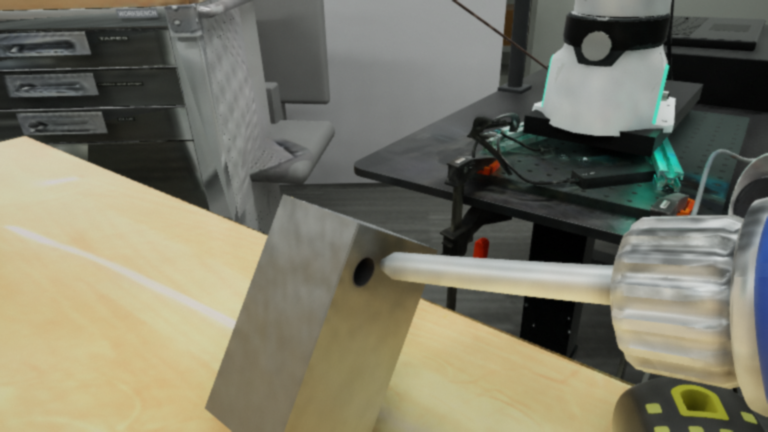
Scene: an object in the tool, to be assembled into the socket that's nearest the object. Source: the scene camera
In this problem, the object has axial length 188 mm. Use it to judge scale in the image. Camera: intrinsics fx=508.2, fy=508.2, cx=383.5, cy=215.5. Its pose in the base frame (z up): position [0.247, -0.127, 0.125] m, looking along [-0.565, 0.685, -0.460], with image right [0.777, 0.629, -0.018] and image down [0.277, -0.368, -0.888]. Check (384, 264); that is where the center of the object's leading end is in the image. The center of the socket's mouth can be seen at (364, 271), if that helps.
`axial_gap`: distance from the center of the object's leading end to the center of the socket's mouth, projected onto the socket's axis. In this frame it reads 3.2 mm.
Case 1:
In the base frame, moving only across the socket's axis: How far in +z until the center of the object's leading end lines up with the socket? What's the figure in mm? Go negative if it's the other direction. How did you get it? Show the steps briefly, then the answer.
Move down in the image ≈ 3.5 mm, along [0.00, -0.66, -0.76]
Move away from the camera ≈ -2.0 mm, along [0.00, 0.76, -0.66]
z: 3.5 × -0.76 + -2.0 × -0.66 = -1.3 mm
=> -1.3
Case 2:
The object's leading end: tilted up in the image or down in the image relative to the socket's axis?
down
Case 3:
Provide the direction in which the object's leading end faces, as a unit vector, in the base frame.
[-0.94, 0.09, -0.33]
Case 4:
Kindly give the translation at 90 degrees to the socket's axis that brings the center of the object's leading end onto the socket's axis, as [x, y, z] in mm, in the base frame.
[0.0, -3.8, -1.3]
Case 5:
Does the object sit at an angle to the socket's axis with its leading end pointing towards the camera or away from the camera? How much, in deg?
away, 17 degrees
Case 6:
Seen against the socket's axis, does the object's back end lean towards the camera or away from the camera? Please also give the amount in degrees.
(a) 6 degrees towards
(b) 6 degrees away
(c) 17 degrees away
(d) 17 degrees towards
d
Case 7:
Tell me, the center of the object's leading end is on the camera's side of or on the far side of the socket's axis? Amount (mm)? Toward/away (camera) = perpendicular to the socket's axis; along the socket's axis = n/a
far side, 2.0 mm
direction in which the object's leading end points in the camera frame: [-0.67, 0.01, 0.74]
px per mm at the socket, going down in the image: 4.2
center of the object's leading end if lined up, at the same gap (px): (374, 276)
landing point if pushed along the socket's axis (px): (374, 260)
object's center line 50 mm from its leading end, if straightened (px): (596, 355)
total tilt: 20 degrees
